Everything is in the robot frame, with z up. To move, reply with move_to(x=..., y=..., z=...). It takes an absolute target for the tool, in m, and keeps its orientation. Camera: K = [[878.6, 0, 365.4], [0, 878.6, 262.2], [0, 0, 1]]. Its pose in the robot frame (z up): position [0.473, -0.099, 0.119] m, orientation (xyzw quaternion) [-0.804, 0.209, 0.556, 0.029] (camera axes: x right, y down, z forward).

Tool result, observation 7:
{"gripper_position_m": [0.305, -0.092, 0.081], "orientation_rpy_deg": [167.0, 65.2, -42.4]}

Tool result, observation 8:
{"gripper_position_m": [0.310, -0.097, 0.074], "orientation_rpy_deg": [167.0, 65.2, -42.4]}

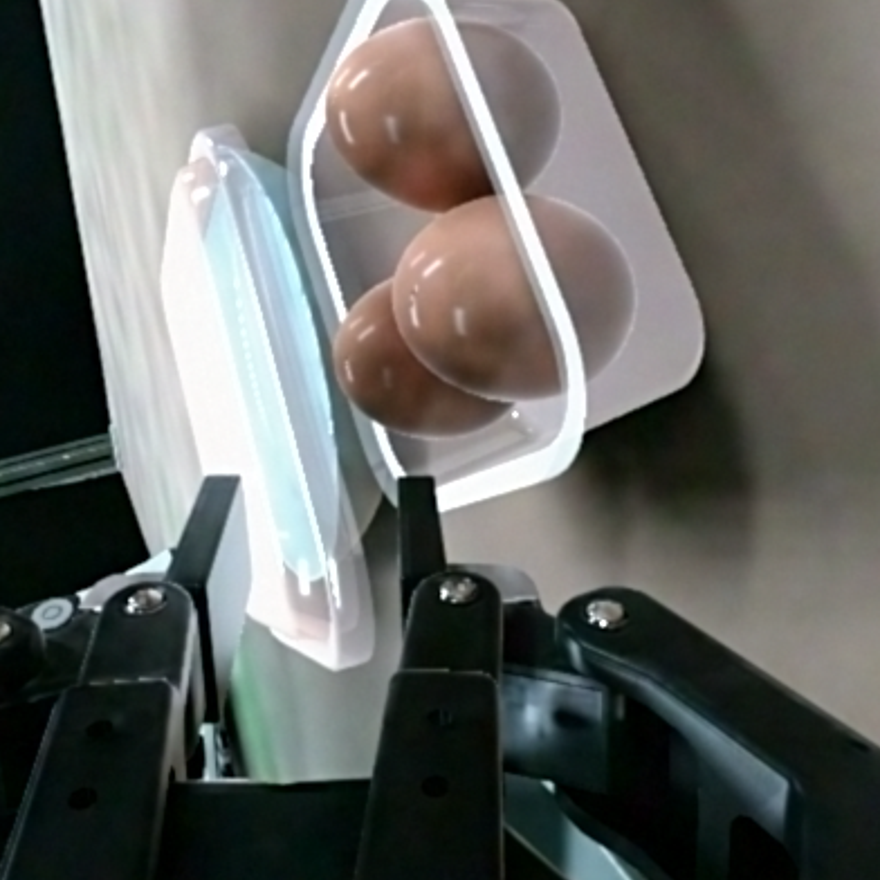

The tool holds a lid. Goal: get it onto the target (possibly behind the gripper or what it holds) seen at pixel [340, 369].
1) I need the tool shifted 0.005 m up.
move_to(x=0.310, y=-0.097, z=0.079)
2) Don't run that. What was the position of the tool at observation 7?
[0.305, -0.092, 0.081]
